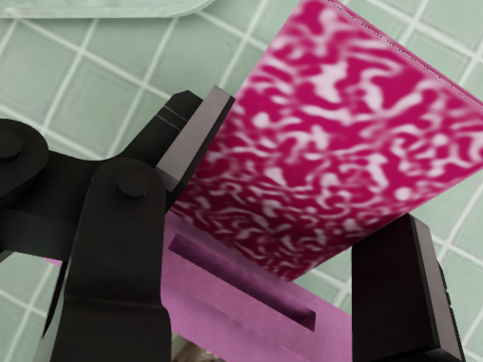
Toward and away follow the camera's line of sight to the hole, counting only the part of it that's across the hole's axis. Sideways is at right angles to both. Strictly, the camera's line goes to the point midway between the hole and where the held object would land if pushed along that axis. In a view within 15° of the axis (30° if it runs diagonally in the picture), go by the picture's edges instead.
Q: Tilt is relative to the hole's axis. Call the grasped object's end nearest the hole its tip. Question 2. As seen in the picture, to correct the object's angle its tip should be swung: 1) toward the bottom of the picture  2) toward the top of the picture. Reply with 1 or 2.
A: 1
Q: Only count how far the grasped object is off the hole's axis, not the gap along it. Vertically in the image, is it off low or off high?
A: High
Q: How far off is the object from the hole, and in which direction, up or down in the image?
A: 14.8 mm up
